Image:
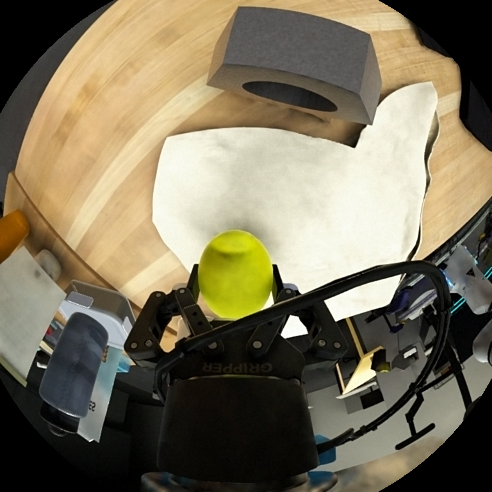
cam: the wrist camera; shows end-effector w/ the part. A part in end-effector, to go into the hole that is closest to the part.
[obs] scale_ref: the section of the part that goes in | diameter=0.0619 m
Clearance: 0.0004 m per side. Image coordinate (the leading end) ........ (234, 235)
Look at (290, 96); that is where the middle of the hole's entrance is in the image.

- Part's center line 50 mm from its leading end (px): (235, 277)
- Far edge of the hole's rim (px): (285, 103)
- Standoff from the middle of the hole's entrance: 108.4 mm
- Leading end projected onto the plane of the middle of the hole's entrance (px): (264, 88)
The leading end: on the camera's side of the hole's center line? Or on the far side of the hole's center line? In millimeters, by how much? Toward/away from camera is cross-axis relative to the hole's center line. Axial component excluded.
Hard to tell from this view: somewhere between 11.0 mm to the camera's side and 3.0 mm to the far side. A closer look or another angle would help.
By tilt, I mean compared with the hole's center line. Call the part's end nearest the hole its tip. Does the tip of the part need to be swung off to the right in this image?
Yes.
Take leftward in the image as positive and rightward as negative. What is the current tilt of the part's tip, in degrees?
9°
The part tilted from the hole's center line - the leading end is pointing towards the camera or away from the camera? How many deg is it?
Towards, 7 degrees
